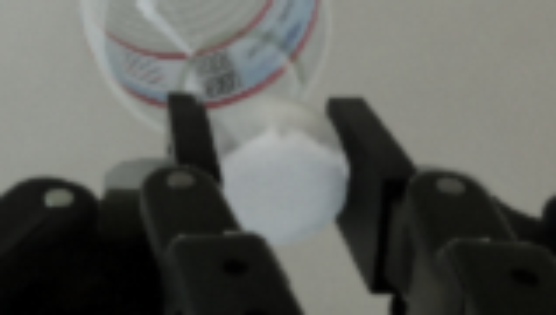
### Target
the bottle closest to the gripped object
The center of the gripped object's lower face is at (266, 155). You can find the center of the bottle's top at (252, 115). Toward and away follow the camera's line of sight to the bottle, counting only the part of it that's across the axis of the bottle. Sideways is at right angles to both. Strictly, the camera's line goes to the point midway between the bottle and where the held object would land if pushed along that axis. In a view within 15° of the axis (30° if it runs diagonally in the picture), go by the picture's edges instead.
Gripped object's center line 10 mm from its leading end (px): (276, 185)
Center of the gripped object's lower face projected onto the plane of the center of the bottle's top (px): (263, 147)

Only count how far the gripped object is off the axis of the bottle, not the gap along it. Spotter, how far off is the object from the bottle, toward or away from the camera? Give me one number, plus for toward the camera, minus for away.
-8 mm

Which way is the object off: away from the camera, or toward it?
away
